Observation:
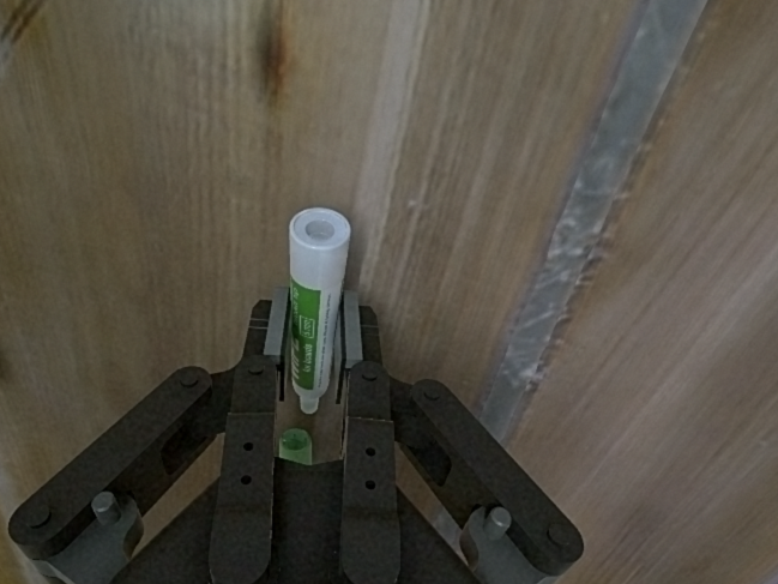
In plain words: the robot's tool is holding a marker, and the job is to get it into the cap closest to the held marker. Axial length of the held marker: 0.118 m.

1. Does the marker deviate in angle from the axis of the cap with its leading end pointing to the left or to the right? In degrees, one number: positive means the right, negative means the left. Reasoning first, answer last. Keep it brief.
Leading end at [306, 413]
50 mm back along its center line: [310, 355]
If it were straight, that would be at [308, 329]
The difference has a component of 1.4 px to the right
At about 2.4 px/mm, that's 1.4 / 2.4 = 0.6 mm
Its back end leans asin(0.6 / 50) = 1° that way, so its leading end points to the left
=> -1

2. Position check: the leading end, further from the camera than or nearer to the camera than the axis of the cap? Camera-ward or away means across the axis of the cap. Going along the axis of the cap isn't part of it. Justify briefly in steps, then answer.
Leading end at [306, 413], cap at [295, 439]
Gap along the axis ≈ 13.8 mm
Pushed straight in, it lands at [306, 433]
Its miss has a component of 6.7 px further from the camera
Scale that way ≈ 1.5 px/mm
Offset = 6.7 / 1.5 = 4.5 mm
=> Further

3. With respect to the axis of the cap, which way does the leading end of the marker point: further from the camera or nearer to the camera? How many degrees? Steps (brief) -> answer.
If it were straight, the marker would be seen about 45° from end-on
It's seen about 28° from end-on
Its back end leans 45 - 28 = 17° nearer to the camera, so its leading end points further from the camera
=> Further, 17 degrees
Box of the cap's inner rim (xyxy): [281, 430, 309, 450]
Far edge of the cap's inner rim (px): [295, 429]
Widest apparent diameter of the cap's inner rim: 27 px
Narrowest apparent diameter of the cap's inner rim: 20 px
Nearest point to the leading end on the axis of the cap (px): [295, 420]
